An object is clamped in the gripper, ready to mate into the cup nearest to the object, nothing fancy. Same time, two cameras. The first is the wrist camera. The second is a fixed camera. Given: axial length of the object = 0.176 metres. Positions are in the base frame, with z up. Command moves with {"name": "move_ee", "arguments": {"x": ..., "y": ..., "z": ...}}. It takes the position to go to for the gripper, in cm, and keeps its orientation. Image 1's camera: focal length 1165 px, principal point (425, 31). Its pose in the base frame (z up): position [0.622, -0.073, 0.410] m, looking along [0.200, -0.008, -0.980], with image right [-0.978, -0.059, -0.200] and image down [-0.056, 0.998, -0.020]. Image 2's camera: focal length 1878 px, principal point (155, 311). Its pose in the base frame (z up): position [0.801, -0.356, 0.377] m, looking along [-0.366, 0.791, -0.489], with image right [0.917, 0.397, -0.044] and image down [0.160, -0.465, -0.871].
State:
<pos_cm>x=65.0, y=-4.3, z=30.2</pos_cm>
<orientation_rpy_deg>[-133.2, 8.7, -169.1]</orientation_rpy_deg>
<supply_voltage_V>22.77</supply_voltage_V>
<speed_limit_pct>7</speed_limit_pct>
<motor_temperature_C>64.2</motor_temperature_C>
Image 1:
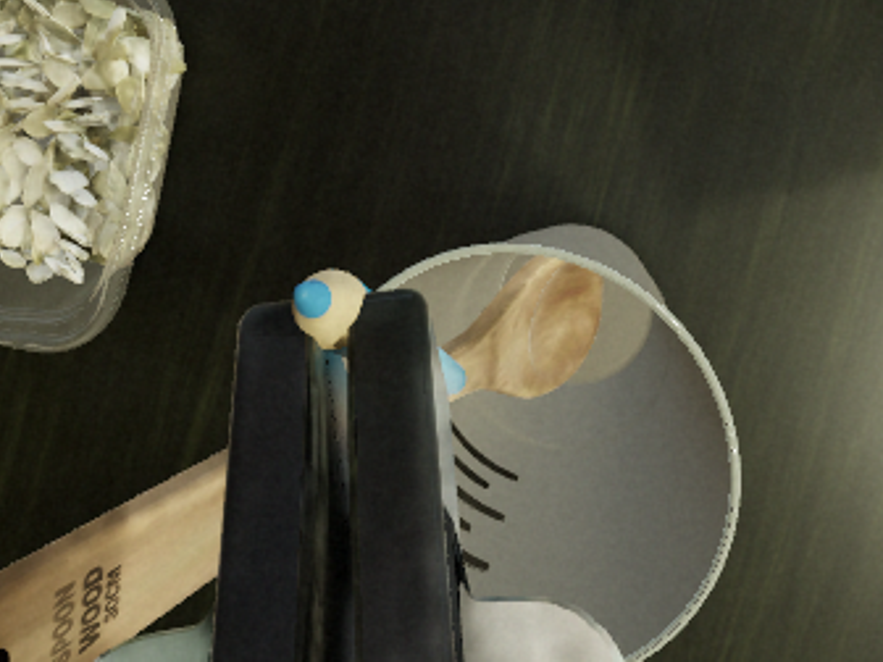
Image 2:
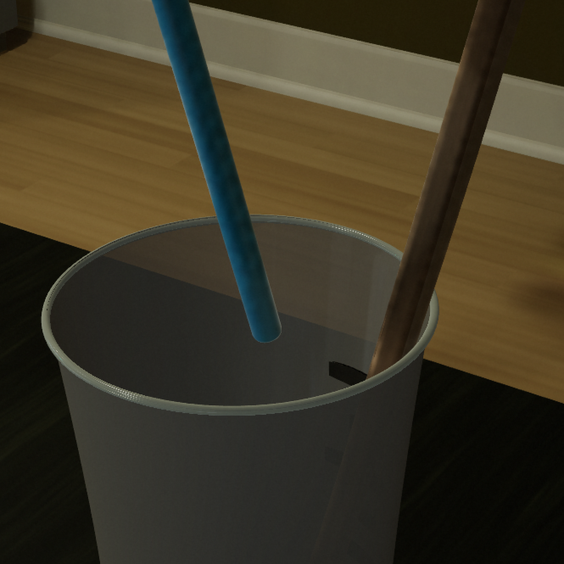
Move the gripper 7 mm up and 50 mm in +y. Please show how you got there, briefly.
Now at x=65.0, y=-4.3, z=30.2
Move by x=0.0, y=5.0, z=0.7
x: 65.0 + 0.0 = 65.0
y: -4.3 + 5.0 = 0.7
z: 30.2 + 0.7 = 30.9
Final answer: {"name": "move_ee", "arguments": {"x": 65.0, "y": 0.7, "z": 30.9}}
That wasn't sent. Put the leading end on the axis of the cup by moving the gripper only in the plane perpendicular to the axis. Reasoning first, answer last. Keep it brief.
Now at x=65.0, y=-4.3, z=30.2
Move by x=-1.5, y=1.9, z=0.0
x: 65.0 - 1.5 = 63.5
y: -4.3 + 1.9 = -2.4
z: 30.2 + 0.0 = 30.2
Final answer: {"name": "move_ee", "arguments": {"x": 63.5, "y": -2.4, "z": 30.2}}
